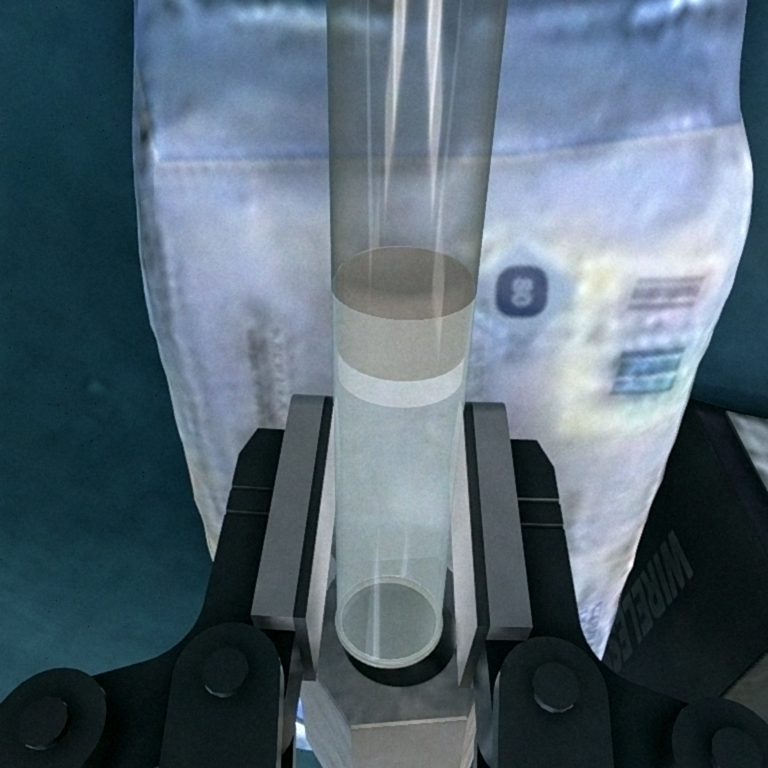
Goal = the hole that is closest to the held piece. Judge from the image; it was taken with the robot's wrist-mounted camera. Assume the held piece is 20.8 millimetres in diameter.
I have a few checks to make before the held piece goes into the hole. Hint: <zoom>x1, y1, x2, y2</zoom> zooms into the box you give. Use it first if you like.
<zoom>60, 270, 530, 740</zoom>
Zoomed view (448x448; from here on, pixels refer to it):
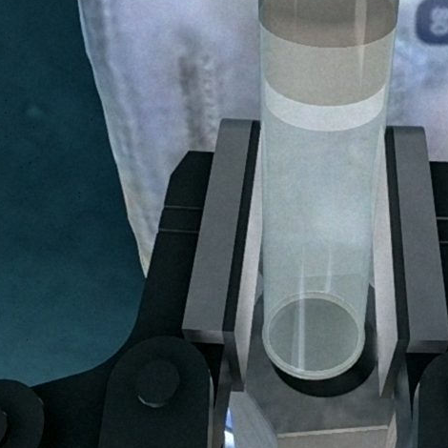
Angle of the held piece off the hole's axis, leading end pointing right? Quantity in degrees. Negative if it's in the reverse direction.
-1.2
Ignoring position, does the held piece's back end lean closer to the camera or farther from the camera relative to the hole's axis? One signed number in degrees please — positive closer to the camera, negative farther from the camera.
-3.9
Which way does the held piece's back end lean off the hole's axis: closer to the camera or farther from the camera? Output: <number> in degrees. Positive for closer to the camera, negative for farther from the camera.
-3.9
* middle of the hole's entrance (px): [323, 345]
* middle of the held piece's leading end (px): [313, 335]
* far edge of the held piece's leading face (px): [314, 294]
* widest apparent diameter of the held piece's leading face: 102 px
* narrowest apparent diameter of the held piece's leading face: 85 px
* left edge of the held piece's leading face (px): [262, 332]
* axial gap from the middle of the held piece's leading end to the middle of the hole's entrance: 0.3 cm
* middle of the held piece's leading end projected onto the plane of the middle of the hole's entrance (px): [313, 344]
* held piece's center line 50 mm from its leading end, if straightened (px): [315, 149]
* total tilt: 4.1°
